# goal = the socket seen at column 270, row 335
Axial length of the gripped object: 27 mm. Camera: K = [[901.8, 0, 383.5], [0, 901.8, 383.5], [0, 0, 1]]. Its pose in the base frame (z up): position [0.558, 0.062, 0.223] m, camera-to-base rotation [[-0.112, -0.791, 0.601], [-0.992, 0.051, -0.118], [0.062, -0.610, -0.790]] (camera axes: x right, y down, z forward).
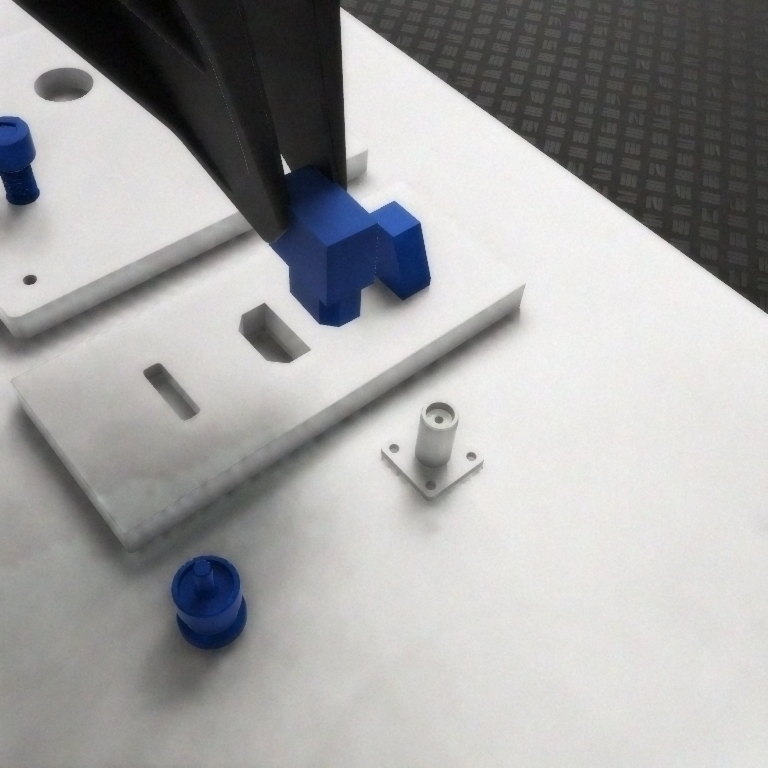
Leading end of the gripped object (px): (320, 299)
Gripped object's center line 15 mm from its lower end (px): (320, 247)
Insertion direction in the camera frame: [-0.06, 0.61, 0.79]
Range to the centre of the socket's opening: 21.5 cm
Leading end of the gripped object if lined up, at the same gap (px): (266, 268)
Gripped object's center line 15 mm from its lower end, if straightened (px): (321, 248)
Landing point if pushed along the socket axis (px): (320, 365)

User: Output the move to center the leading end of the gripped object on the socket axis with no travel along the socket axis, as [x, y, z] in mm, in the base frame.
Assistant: [9.7, 11.1, 0.0]

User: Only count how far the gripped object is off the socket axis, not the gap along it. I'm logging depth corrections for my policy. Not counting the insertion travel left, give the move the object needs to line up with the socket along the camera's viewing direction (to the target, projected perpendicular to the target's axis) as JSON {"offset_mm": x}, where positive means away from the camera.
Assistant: {"offset_mm": 9}

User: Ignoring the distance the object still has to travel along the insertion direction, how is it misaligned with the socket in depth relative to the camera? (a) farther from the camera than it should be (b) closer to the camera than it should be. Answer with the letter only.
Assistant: b

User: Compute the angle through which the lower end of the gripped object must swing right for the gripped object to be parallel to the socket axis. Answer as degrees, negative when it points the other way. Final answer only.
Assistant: 0

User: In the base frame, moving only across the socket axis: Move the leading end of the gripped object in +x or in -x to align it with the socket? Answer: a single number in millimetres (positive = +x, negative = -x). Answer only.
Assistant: 10
